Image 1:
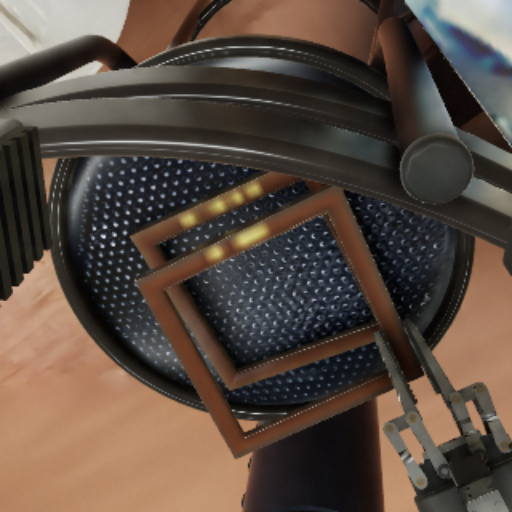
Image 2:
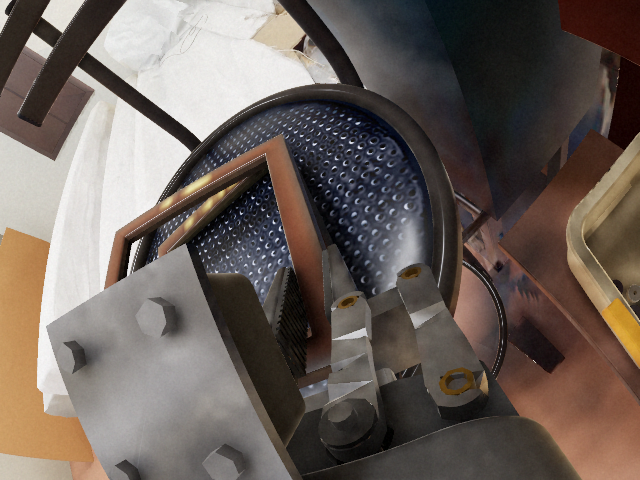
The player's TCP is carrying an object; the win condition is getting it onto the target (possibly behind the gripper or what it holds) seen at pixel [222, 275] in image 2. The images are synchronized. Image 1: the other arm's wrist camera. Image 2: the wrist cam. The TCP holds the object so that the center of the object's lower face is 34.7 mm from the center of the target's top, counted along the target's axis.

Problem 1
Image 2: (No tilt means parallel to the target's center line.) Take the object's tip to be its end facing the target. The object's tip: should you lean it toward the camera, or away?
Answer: toward
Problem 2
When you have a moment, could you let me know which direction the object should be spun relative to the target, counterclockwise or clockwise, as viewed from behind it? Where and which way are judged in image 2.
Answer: Counterclockwise
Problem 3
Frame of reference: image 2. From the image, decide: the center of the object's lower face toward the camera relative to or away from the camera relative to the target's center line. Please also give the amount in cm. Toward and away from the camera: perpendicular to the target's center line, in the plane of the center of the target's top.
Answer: toward, 2.07 cm
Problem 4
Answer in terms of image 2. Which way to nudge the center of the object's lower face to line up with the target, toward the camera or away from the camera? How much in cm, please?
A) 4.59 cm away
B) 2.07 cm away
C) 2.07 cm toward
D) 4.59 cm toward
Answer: B
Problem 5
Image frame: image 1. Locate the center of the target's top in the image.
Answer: (267, 284)
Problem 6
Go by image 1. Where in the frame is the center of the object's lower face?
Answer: (282, 323)
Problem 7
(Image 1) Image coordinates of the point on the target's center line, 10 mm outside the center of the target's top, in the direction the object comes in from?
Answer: (265, 290)
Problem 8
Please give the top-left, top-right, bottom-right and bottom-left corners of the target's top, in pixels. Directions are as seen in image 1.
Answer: (128, 236), (314, 150), (403, 332), (228, 391)
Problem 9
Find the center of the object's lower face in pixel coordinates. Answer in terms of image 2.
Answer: (197, 281)
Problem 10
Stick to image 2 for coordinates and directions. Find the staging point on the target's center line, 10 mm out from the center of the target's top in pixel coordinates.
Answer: (213, 271)
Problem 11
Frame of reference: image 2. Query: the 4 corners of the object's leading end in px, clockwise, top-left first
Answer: (125, 240), (289, 146), (367, 363), (108, 437)
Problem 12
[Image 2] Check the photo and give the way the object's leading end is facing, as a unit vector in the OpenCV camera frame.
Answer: [0.36, 0.56, 0.75]
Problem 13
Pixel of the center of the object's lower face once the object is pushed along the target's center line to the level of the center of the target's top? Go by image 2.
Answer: (234, 294)
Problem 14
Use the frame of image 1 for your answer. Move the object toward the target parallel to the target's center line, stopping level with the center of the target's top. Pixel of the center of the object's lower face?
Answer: (285, 301)
